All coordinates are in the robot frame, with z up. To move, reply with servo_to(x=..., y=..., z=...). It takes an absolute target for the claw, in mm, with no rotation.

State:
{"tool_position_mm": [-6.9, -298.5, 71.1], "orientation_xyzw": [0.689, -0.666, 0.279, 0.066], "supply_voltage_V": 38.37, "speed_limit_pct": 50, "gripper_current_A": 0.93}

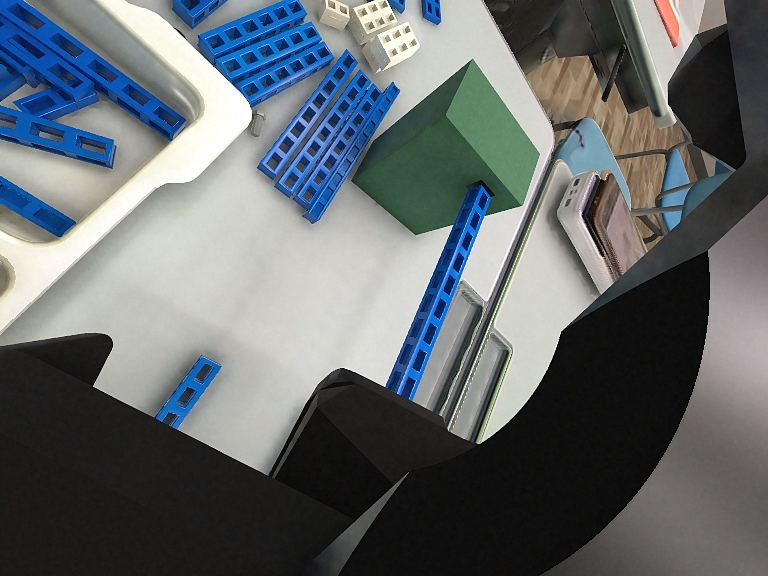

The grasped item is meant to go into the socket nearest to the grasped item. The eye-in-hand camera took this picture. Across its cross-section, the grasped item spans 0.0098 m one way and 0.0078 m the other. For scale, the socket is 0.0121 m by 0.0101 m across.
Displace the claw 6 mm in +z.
servo_to(x=-6.9, y=-298.5, z=77.1)
